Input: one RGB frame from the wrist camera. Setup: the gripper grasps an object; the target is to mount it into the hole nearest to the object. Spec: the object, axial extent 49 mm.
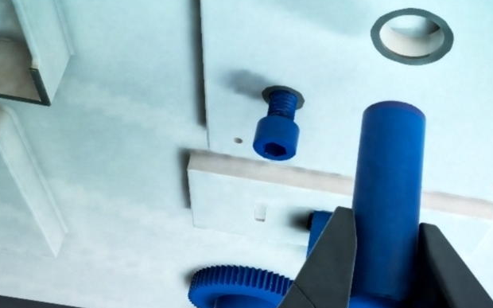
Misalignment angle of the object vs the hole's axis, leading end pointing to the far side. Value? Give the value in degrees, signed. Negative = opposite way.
-3
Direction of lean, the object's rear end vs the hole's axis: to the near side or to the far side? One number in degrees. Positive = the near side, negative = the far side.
-3
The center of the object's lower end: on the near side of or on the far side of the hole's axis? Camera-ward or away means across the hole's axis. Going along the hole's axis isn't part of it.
far side
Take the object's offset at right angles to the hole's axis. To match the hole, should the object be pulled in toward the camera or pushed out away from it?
Pulled in
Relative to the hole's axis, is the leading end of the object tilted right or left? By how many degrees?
0°
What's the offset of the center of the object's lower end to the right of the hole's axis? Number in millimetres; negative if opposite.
-2.4
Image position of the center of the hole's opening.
(411, 37)
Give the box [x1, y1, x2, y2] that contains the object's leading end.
[362, 99, 426, 134]
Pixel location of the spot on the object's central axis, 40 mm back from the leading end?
(379, 267)
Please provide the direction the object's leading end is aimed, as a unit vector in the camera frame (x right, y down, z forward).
[0.10, -0.87, 0.48]
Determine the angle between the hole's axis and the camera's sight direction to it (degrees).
49°
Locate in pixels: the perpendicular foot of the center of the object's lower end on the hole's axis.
(404, 110)
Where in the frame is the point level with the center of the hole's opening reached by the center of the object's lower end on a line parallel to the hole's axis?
(402, 45)
